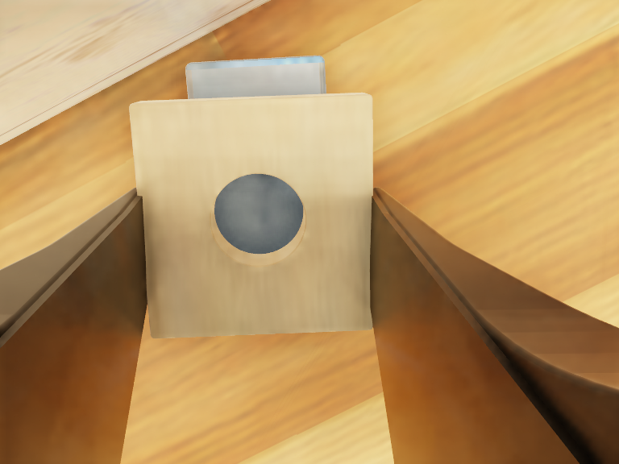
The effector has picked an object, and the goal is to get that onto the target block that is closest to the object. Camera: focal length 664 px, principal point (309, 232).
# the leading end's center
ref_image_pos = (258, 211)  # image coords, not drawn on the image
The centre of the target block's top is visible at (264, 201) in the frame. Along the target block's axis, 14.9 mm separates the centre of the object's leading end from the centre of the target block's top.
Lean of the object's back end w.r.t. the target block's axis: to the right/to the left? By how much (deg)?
right, 1 degree
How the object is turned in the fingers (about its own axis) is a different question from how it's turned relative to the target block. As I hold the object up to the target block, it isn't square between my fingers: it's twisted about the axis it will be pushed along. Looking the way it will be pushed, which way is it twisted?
Counterclockwise
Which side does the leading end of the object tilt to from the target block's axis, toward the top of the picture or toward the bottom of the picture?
up
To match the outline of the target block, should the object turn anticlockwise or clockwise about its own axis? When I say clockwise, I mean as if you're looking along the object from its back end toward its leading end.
anticlockwise
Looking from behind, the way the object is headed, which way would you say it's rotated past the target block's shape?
Clockwise.
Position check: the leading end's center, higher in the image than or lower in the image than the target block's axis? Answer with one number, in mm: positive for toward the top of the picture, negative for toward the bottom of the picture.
0
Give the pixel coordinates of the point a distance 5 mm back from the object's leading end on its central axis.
(257, 217)
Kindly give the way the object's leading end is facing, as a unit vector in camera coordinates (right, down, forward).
[-0.06, -0.24, 0.97]
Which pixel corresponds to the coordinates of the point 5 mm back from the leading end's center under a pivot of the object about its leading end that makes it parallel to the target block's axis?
(257, 216)
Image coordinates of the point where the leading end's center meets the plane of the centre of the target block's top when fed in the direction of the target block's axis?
(260, 200)
